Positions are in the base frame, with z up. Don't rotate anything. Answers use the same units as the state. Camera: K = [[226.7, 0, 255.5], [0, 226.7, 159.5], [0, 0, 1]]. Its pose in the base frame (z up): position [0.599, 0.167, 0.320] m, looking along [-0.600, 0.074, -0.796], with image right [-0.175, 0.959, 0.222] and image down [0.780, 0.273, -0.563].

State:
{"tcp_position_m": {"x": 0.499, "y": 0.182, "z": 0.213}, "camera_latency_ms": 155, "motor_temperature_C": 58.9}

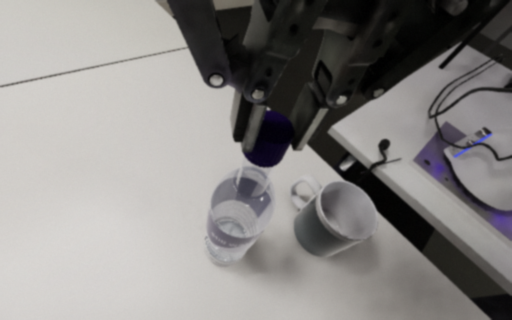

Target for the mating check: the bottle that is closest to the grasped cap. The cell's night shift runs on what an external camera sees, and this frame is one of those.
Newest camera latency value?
155 ms
